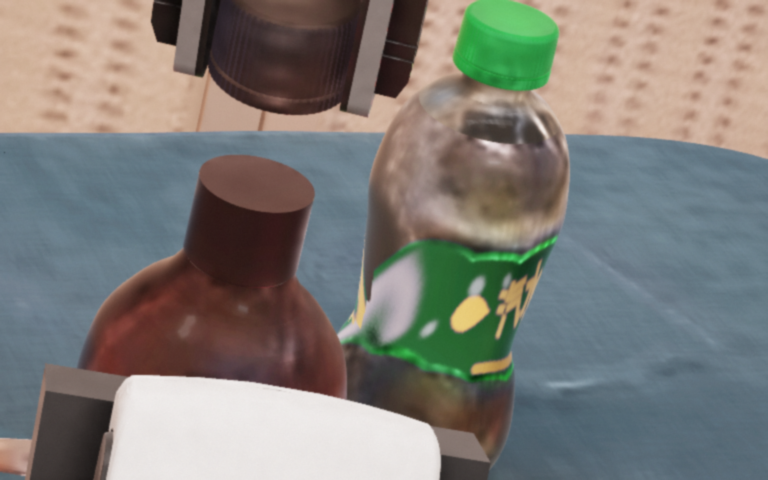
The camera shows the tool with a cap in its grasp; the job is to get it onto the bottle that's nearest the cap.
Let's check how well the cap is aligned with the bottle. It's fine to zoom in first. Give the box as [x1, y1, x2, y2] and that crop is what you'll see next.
[0, 0, 410, 410]
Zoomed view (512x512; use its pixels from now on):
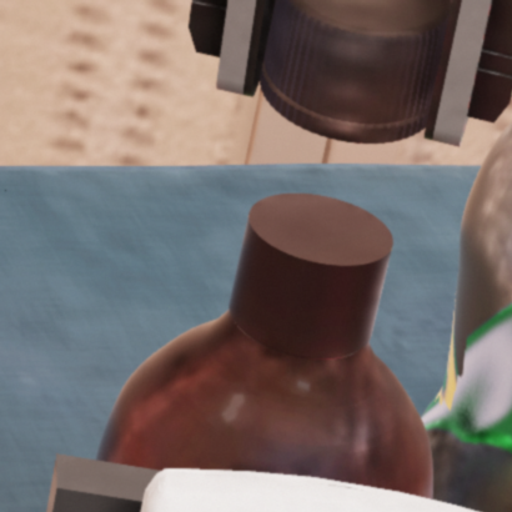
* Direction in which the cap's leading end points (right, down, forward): [-0.18, 0.81, 0.55]

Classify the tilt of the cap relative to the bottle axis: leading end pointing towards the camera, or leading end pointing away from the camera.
Away

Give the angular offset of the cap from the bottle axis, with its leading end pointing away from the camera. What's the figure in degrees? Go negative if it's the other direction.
7

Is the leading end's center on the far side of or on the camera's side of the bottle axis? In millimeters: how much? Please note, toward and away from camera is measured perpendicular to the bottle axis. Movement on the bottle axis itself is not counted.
Camera's side, 7.0 mm

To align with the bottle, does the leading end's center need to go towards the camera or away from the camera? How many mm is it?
Away, 7.0 mm
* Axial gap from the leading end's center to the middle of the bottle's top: 30.8 mm
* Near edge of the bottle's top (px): (313, 260)
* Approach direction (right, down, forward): [-0.21, 0.87, 0.45]

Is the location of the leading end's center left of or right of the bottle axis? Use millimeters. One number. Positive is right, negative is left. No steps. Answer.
-0.5

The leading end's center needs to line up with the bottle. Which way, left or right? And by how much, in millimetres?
Right, 0.5 mm
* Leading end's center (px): (347, 96)
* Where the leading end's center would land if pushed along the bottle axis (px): (315, 243)
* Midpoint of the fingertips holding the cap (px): (352, 64)
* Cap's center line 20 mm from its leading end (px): (365, 2)
